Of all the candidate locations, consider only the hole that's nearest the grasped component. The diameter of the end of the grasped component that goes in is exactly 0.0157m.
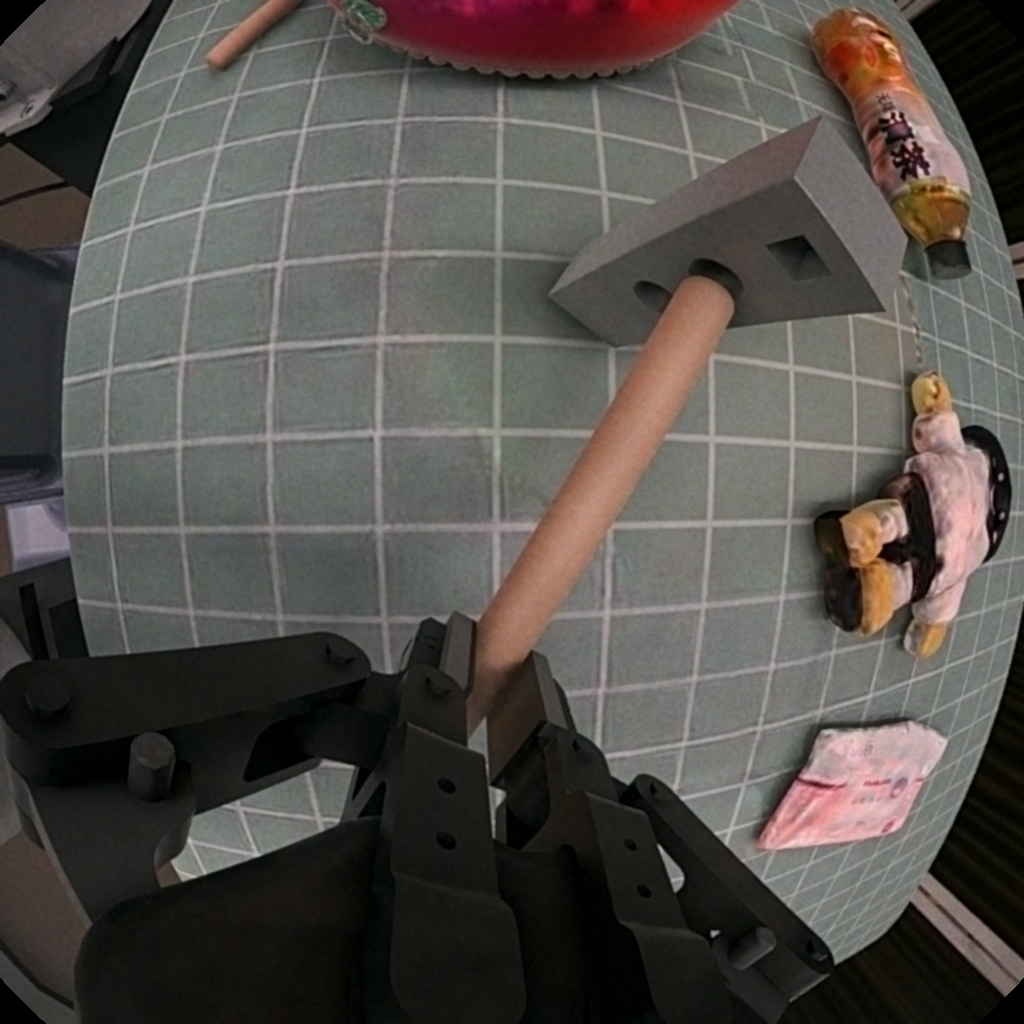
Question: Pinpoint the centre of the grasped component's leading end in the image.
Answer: (711, 289)
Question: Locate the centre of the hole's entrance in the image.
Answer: (715, 280)
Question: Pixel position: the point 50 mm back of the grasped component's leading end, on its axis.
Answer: (620, 448)
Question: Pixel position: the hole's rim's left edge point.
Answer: (688, 264)
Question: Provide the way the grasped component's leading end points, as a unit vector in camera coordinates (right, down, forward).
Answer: [0.51, -0.85, -0.12]
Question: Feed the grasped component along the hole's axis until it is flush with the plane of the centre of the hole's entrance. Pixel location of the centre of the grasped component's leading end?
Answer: (715, 283)
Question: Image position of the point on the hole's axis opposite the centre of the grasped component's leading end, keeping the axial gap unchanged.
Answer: (712, 286)
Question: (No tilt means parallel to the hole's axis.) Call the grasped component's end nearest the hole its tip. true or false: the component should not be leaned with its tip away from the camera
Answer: false
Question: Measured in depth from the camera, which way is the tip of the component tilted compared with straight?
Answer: Toward the camera
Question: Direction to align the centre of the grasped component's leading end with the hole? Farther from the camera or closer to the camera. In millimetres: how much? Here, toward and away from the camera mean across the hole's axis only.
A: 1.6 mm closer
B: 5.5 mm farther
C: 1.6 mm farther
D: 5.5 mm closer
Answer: A
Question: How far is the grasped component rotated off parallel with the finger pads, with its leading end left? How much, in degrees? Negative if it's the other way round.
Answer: 0
